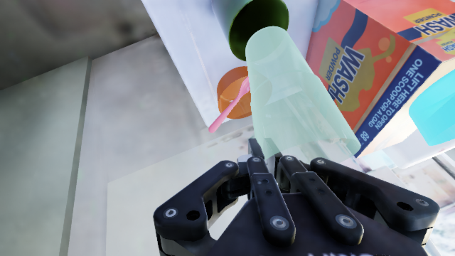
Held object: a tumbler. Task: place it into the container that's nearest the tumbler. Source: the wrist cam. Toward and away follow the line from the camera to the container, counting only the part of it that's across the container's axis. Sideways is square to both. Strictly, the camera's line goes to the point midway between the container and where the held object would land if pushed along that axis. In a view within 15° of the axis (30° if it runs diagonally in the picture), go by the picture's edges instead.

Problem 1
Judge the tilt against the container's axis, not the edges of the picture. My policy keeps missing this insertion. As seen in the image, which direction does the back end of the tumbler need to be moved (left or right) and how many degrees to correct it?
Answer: Right, 12.7 degrees
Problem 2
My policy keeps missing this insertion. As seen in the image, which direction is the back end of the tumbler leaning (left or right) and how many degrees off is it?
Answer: Left, 12.7 degrees
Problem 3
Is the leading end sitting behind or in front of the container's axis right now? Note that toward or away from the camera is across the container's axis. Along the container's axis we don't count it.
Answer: behind
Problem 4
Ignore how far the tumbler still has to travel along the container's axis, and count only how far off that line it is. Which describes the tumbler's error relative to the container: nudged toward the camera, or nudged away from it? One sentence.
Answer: It's nudged away from the camera.
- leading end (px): (267, 46)
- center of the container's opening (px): (259, 32)
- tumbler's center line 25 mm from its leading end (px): (271, 60)
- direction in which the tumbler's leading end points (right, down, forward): [-0.12, -0.85, 0.51]
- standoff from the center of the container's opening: 1.40 cm
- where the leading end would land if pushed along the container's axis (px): (262, 40)
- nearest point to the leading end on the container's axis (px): (264, 38)
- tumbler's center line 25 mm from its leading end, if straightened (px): (276, 58)
